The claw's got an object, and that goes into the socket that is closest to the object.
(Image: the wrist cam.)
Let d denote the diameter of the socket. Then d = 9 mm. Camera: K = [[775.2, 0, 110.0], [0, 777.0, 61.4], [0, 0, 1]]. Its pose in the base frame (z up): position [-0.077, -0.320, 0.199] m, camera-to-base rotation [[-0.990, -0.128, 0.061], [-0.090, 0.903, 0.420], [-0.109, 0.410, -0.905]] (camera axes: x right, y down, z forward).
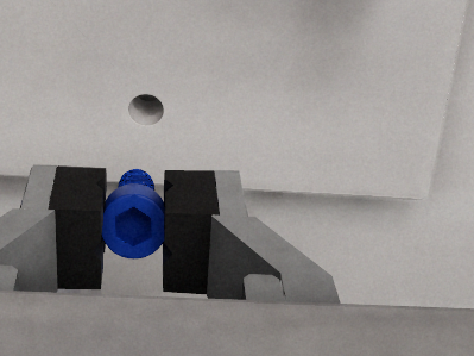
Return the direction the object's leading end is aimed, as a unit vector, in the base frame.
[0.02, 0.31, -0.95]

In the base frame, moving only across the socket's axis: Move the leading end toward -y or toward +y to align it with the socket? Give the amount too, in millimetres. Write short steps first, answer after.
Move to the right ≈ -0.3 mm, along [-1.00, 0.01, 0.00]
Move further from the camera ≈ -1.7 mm, along [0.01, 1.00, 0.00]
y: -0.3 × 0.01 + -1.7 × 1.0 = -1.7 mm
Final answer: 1.7 mm -y

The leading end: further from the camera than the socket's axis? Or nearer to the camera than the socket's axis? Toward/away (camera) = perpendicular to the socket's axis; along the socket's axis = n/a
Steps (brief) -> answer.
Leading end at (136, 186), socket at (145, 110)
Gap along the axis ≈ 33.2 mm
Pushed straight in, it lands at (146, 116)
Its miss has a component of 5.6 px further from the camera
Scale that way ≈ 3.38 px/mm
Offset = 5.6 / 3.38 = 1.7 mm
Final answer: further

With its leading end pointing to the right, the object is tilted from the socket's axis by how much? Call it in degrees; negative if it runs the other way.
-1

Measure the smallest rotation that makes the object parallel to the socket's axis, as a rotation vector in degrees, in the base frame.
[-18, 1, 0]

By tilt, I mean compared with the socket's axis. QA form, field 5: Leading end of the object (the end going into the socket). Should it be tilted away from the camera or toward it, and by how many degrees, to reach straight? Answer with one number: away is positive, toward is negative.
-18°

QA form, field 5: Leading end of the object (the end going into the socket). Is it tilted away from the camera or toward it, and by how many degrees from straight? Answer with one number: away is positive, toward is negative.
18°

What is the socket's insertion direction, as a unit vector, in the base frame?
[0.00, 0.00, -1.00]
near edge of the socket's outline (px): (148, 95)
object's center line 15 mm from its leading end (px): (135, 206)
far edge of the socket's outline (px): (143, 125)
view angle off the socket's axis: 28°
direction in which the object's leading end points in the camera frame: [0.05, -0.11, 0.99]
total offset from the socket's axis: 1.7 mm
